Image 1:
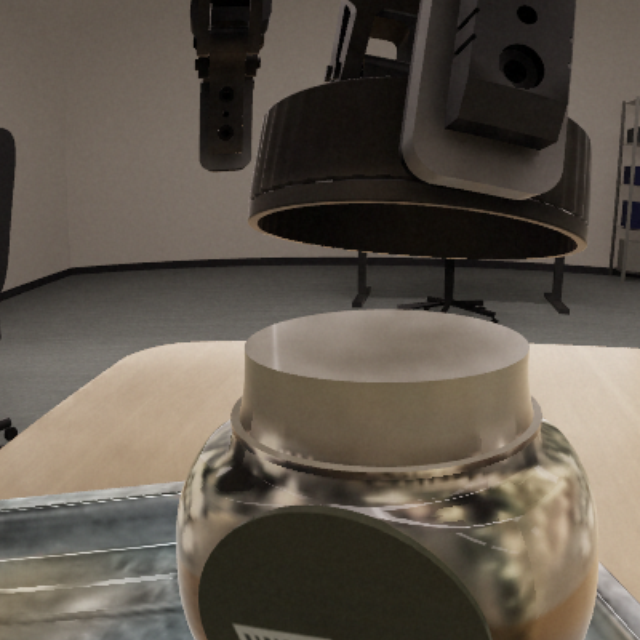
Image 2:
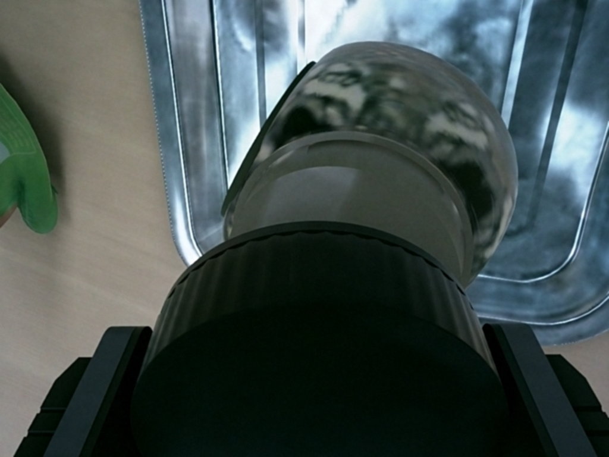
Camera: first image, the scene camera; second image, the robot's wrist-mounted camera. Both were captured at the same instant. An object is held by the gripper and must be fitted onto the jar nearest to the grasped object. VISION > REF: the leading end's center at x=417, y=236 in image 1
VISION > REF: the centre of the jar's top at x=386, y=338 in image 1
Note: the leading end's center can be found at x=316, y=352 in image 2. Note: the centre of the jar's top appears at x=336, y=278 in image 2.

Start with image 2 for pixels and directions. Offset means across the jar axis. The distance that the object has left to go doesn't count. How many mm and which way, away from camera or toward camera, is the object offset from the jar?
5.4 mm away from the camera.

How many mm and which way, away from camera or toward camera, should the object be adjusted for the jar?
5.4 mm toward the camera.

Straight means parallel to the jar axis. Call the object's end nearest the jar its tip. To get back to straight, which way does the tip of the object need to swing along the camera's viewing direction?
Away from the camera

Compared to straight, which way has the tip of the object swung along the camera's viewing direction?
Toward the camera

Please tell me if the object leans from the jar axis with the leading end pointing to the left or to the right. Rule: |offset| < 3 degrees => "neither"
Left
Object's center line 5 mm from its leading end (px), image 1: x=419, y=210
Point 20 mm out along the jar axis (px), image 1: x=388, y=234
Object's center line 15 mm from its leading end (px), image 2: x=316, y=417
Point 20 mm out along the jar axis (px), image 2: x=318, y=332
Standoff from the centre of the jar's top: 1.96 cm
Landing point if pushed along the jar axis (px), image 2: x=334, y=297
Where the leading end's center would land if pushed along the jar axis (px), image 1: x=414, y=337
